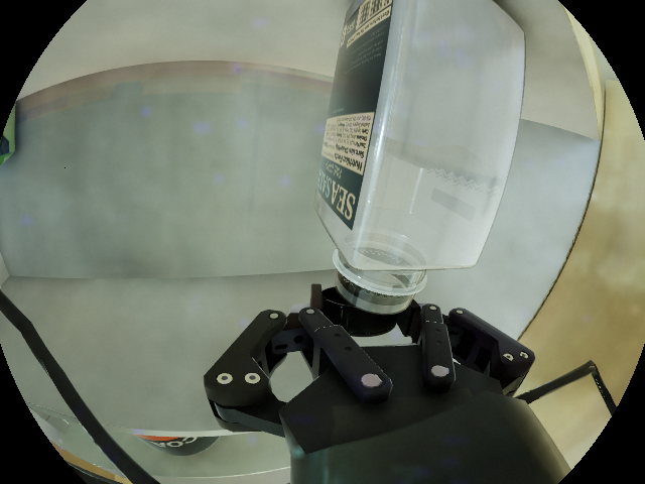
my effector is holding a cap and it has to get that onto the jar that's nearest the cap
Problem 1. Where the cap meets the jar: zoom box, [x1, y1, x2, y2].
[290, 230, 440, 380]
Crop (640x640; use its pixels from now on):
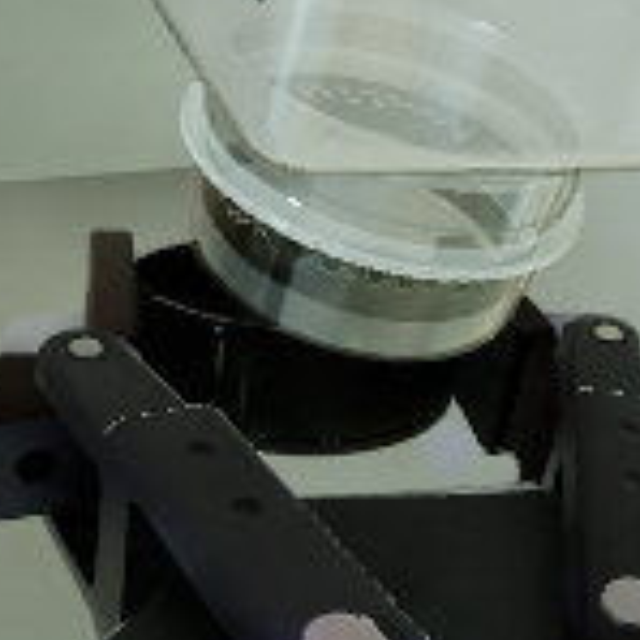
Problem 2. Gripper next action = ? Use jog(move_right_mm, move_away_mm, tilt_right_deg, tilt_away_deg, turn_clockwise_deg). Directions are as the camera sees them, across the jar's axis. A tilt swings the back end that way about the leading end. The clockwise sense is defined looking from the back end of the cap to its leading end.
jog(6.9, -12.9, -12, 19, 0)
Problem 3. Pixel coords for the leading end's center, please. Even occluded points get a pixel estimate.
[296, 276]
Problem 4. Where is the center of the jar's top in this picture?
[355, 243]
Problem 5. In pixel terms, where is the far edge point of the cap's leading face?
[323, 239]
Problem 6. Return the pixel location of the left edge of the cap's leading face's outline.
[133, 259]
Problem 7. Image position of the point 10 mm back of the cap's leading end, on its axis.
[291, 334]
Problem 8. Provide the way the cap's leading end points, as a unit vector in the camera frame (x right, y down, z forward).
[0.05, -1.00, -0.06]
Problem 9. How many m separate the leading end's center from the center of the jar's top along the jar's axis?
0.0178 m
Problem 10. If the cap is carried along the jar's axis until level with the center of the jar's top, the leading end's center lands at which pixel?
[324, 185]
